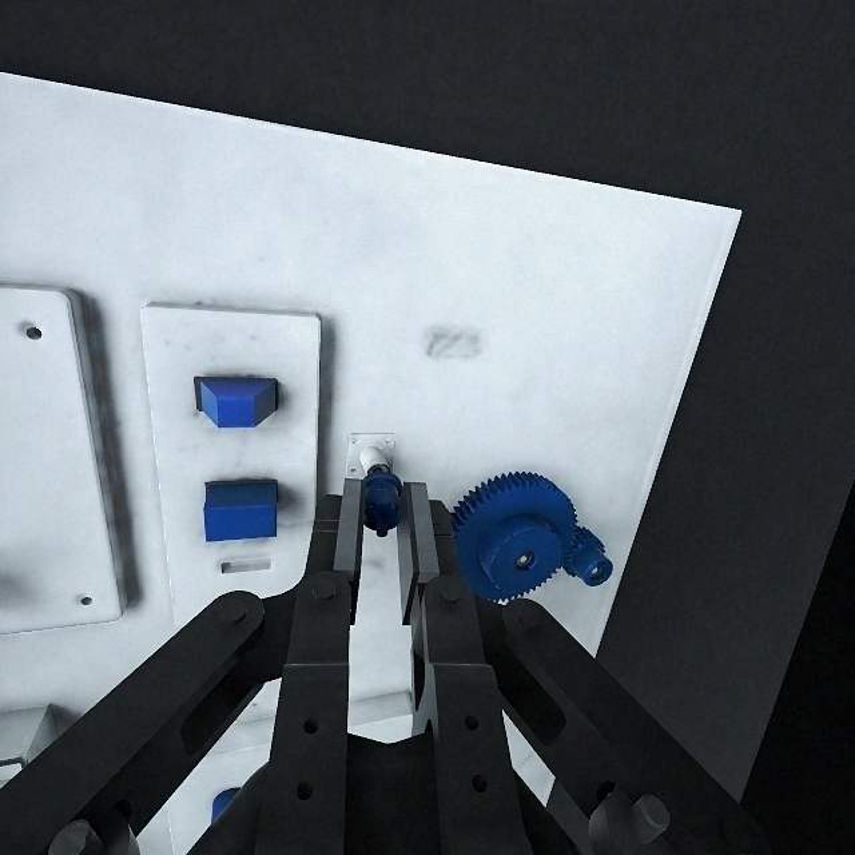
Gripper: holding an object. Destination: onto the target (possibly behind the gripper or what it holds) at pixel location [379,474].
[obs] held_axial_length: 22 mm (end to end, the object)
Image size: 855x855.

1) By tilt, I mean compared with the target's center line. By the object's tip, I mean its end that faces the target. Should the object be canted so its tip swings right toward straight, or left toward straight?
Left
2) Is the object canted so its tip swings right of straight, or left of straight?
Right
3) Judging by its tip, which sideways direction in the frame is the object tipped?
Right
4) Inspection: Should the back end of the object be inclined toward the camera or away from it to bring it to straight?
The back end should be inclined 7° toward the camera.
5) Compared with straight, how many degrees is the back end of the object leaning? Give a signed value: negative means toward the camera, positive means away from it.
+7°
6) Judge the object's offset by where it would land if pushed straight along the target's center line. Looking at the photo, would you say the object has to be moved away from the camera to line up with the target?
No
